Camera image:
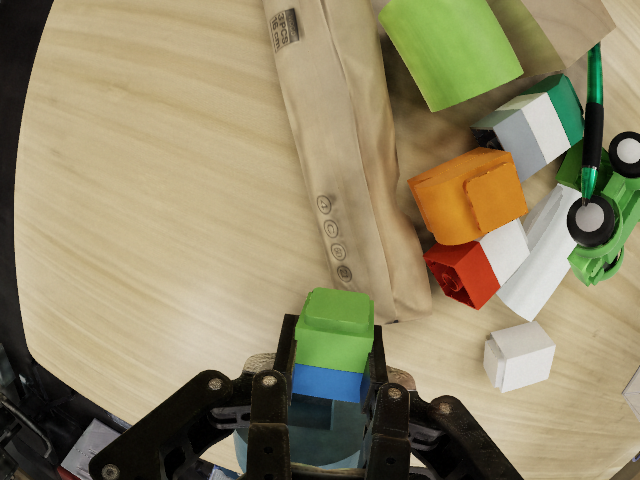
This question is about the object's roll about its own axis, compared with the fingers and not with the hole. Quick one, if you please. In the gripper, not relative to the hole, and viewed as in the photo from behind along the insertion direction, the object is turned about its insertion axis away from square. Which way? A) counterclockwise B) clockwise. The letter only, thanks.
B

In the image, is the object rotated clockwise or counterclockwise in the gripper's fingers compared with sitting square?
clockwise

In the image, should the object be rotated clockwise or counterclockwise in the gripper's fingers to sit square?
counterclockwise

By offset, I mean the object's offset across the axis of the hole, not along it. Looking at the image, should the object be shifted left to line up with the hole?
Yes

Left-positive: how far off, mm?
-11.2 mm

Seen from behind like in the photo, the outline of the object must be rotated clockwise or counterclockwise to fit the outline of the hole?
counterclockwise

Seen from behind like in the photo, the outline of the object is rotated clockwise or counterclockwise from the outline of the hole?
clockwise
